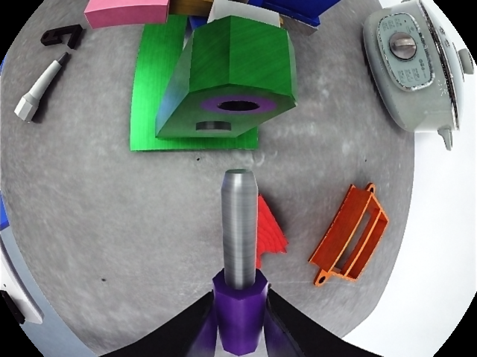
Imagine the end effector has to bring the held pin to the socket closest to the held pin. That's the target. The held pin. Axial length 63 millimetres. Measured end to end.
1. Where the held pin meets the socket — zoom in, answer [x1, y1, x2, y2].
[90, 20, 340, 270]
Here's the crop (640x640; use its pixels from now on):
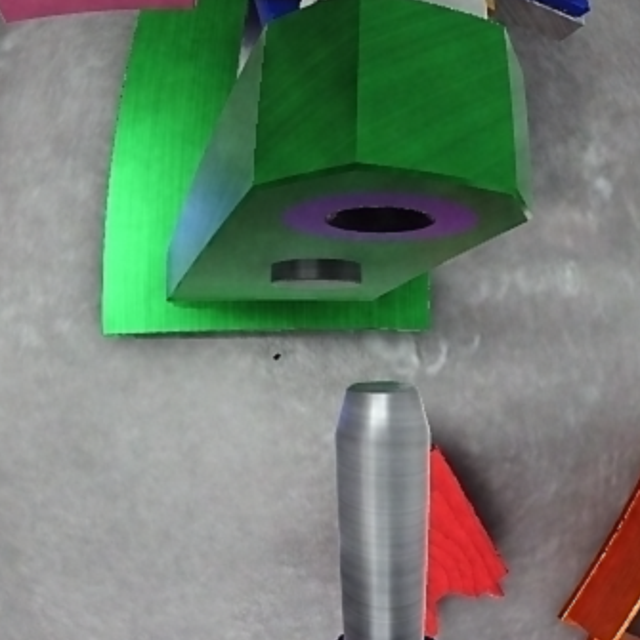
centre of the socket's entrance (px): [379, 219]
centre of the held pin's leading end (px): [382, 385]
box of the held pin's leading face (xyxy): [342, 380, 422, 390]
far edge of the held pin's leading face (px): [382, 380]
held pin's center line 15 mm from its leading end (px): [383, 549]
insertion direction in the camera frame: [-0.01, -0.99, -0.17]
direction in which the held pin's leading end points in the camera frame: [-0.01, -0.99, -0.16]
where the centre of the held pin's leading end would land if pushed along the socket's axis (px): [380, 207]
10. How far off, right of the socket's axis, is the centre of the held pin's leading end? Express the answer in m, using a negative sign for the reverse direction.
0.0001
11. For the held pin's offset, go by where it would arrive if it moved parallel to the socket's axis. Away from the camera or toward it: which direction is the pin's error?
Toward the camera.
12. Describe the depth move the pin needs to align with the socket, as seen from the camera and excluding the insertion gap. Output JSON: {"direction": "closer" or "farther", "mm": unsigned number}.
{"direction": "farther", "mm": 4.6}
